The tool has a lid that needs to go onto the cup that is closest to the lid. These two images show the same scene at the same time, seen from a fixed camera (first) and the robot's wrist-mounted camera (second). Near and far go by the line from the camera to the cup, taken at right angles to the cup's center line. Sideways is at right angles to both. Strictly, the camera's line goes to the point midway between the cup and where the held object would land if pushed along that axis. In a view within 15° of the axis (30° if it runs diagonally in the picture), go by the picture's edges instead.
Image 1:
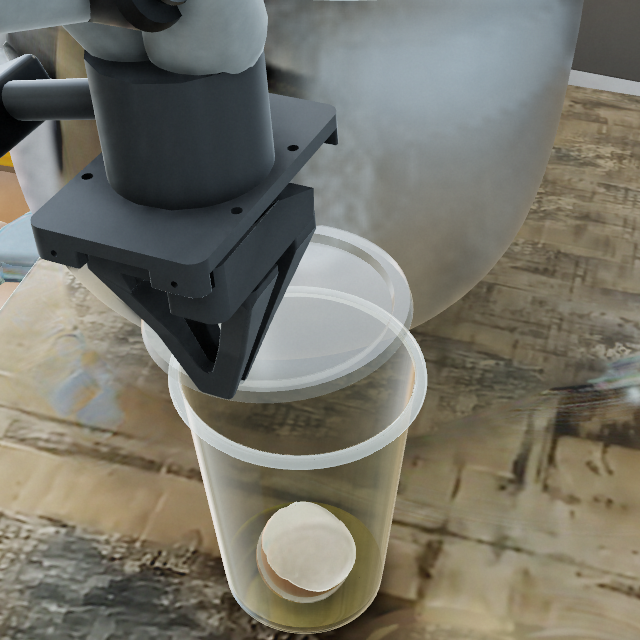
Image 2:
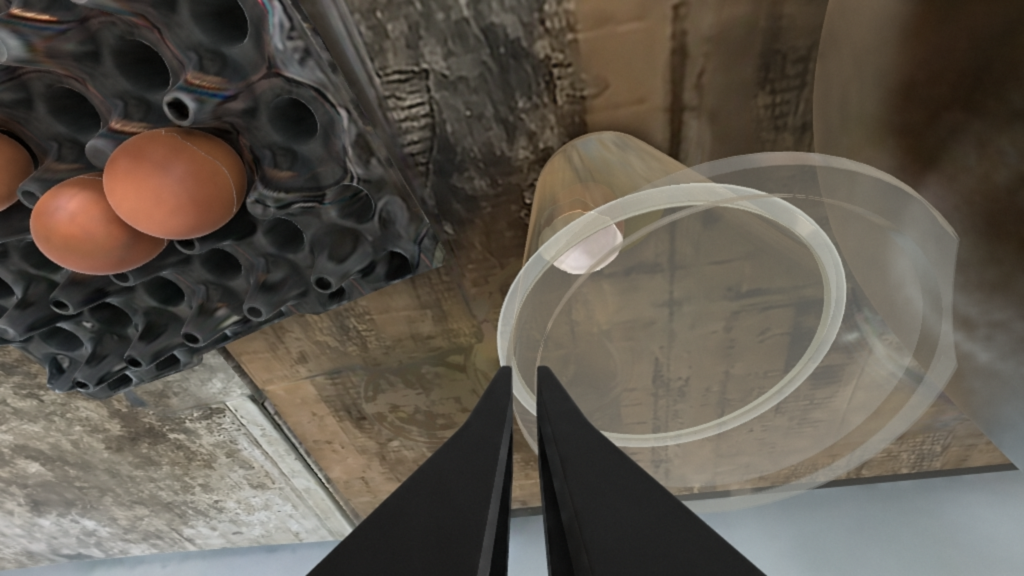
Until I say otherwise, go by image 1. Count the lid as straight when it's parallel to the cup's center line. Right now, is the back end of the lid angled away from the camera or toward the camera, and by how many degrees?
Away from the camera, 2 degrees
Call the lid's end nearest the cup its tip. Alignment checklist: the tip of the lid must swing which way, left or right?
left
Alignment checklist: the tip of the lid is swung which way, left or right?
right
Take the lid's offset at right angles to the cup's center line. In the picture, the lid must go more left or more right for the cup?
More right
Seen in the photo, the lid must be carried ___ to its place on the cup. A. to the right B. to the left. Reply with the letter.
A
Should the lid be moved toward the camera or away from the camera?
toward the camera
